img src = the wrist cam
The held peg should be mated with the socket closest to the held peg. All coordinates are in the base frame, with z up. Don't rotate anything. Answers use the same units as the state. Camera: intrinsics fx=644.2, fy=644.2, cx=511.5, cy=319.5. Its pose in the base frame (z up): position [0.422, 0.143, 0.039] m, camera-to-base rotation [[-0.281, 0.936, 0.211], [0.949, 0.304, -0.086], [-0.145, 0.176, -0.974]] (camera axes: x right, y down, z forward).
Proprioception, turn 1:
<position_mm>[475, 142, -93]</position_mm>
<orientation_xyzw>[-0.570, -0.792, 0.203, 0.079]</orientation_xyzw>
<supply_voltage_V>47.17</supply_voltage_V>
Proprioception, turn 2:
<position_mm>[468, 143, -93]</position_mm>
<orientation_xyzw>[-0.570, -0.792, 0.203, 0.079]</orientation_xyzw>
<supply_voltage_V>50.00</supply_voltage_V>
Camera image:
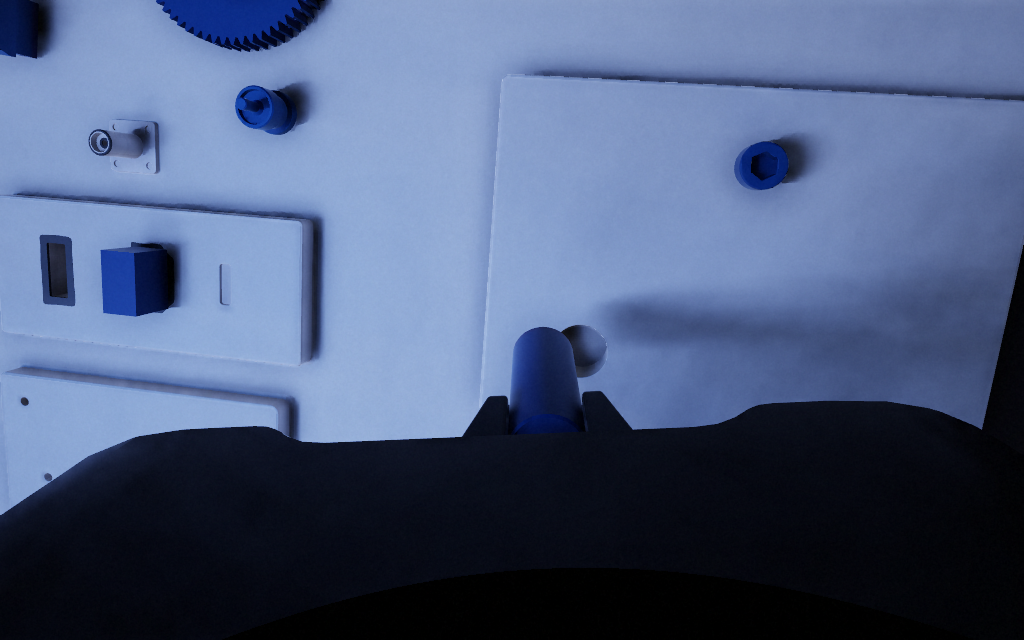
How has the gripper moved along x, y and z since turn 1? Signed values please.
[-7, 1, 0]
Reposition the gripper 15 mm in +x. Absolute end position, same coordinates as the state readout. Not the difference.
[483, 143, -93]
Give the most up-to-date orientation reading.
[-0.570, -0.792, 0.203, 0.079]
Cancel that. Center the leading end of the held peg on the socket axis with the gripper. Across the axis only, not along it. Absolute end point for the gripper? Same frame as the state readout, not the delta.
[472, 153, -93]
